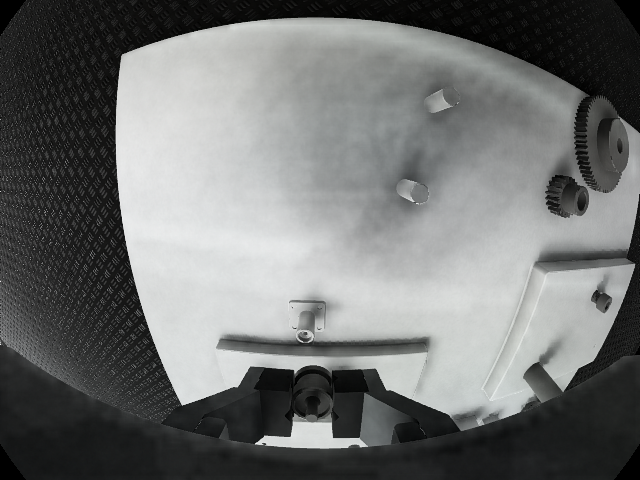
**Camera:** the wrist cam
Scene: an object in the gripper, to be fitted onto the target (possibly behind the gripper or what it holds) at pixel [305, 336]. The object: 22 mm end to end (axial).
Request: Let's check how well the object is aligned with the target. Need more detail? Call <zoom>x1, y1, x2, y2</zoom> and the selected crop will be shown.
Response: <zoom>220, 270, 410, 460</zoom>
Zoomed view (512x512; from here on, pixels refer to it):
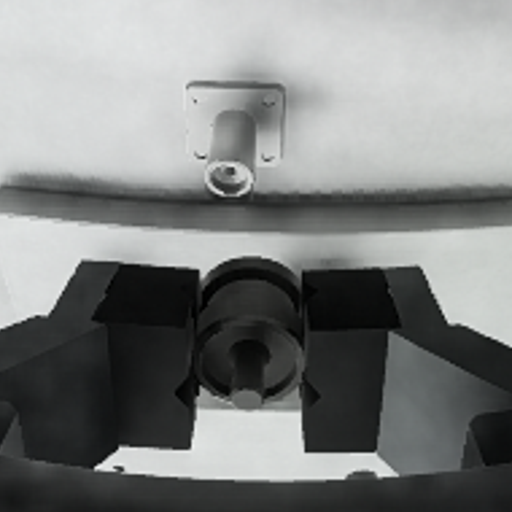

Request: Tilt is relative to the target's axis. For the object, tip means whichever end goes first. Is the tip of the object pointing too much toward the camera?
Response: No

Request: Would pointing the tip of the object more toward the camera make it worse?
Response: No

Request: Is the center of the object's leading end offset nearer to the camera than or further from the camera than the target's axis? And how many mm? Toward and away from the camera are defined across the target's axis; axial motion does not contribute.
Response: Nearer, 0.7 mm

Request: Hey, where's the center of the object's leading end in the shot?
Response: [251, 302]

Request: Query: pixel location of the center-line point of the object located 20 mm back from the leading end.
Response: [247, 388]

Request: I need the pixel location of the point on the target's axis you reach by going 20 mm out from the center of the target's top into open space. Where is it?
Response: [221, 264]

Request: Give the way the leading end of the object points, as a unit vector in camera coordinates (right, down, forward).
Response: [0.00, 0.02, 1.00]

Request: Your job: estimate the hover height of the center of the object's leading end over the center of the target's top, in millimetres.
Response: 27.6 mm

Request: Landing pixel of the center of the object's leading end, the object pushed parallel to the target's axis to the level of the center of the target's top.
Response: [256, 177]

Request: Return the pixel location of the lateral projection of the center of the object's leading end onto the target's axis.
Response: [217, 303]

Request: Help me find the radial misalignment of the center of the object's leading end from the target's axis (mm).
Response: 4.5 mm
